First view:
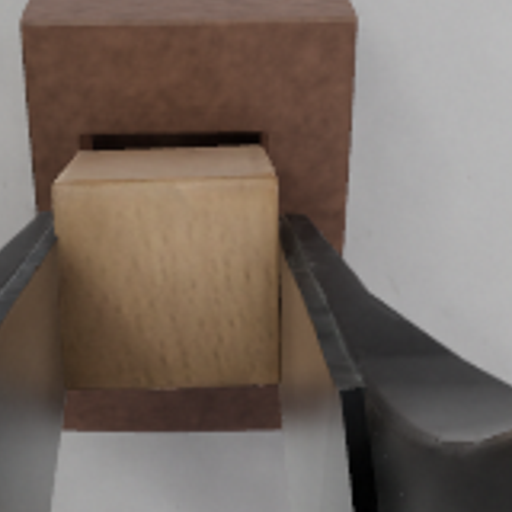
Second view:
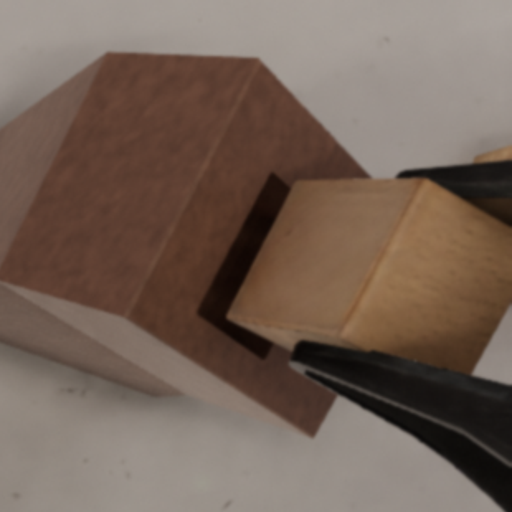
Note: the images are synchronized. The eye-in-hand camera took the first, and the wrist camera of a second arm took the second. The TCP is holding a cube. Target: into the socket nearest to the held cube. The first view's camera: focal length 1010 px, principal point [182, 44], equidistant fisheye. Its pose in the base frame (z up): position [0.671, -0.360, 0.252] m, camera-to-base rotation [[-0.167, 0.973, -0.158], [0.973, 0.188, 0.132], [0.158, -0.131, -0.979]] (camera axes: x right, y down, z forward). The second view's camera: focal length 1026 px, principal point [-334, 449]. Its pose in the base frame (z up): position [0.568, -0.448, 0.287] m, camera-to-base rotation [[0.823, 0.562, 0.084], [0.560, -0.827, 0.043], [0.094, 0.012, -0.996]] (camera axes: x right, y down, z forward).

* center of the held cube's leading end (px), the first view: [173, 237]
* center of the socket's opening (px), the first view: [175, 213]
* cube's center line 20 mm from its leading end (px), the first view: [170, 268]
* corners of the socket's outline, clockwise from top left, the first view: [78, 133], [268, 131], [264, 286], [89, 287]
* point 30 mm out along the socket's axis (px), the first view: [171, 317]
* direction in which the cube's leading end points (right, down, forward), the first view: [0.02, -0.04, 1.00]
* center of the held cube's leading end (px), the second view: [313, 278]
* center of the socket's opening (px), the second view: [267, 270]
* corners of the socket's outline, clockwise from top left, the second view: [271, 170], [335, 230], [264, 360], [195, 313]
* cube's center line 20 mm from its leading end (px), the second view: [395, 286]
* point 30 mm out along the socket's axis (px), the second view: [413, 302]
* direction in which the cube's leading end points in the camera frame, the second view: [-0.17, -0.24, 0.96]
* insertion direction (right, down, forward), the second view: [-0.46, -0.35, 0.81]
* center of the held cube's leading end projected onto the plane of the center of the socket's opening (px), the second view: [263, 267]
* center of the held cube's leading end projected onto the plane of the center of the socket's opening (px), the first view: [174, 203]
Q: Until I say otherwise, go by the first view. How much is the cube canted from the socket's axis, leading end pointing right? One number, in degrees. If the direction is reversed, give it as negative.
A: 1
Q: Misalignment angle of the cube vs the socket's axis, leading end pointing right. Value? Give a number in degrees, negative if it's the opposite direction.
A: 1
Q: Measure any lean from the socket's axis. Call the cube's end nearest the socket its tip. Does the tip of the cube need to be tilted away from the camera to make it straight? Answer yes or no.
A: no
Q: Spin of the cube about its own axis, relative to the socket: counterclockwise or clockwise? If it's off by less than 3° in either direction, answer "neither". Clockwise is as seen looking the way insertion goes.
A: neither
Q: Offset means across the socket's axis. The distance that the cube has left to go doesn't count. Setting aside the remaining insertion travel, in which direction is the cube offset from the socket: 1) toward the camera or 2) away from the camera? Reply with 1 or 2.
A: 1
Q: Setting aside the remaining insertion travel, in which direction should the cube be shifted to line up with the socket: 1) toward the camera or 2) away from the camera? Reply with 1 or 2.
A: 2
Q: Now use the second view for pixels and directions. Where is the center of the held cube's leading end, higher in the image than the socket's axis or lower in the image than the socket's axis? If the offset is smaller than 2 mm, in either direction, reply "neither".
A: neither
